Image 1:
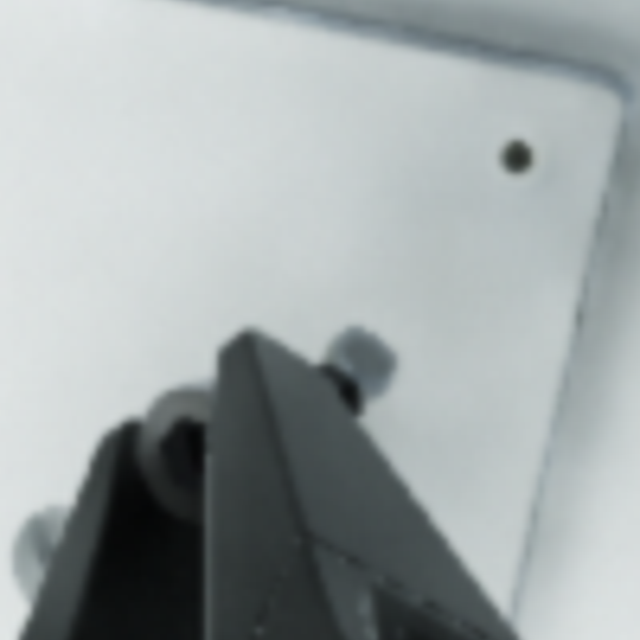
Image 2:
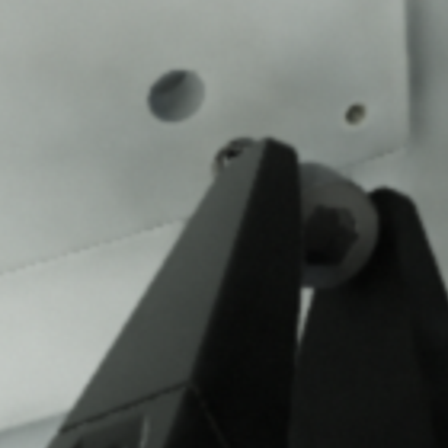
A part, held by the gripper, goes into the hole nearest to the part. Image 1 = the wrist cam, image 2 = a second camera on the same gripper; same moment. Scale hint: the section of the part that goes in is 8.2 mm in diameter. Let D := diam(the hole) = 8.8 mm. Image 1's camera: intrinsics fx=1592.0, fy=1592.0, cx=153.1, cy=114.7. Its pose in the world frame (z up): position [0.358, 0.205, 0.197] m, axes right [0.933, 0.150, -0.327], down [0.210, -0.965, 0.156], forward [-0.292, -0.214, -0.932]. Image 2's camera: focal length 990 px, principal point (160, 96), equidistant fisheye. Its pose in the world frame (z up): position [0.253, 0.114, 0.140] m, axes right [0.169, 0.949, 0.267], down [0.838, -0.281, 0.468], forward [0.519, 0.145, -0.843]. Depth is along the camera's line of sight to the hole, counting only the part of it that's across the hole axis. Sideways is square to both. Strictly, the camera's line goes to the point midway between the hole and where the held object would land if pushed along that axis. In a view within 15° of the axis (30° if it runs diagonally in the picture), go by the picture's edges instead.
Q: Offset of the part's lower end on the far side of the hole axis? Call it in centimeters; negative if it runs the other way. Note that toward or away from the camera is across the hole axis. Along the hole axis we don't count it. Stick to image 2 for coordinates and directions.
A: 0.1

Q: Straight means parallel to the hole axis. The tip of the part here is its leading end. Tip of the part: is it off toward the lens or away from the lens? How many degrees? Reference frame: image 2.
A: Away from the lens, 13°

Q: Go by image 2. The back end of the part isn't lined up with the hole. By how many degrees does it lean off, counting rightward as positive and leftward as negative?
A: +8°

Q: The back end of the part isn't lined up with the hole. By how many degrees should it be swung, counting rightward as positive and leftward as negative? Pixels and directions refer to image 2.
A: -8°

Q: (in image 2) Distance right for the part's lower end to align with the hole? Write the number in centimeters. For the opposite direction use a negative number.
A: -0.2
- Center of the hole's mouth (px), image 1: (359, 365)
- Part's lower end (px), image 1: (329, 401)
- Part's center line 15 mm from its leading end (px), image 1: (261, 428)
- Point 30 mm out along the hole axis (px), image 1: (299, 453)
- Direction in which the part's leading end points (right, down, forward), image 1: [0.55, -0.03, 0.84]
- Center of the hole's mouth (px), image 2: (177, 96)
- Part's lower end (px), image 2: (239, 165)
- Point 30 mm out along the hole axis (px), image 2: (244, 207)
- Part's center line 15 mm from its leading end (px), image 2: (283, 200)
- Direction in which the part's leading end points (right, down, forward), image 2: [-0.28, -0.22, 0.94]
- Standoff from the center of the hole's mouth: 2.1 cm
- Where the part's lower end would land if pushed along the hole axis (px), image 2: (194, 94)
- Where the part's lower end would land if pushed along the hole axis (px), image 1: (367, 345)
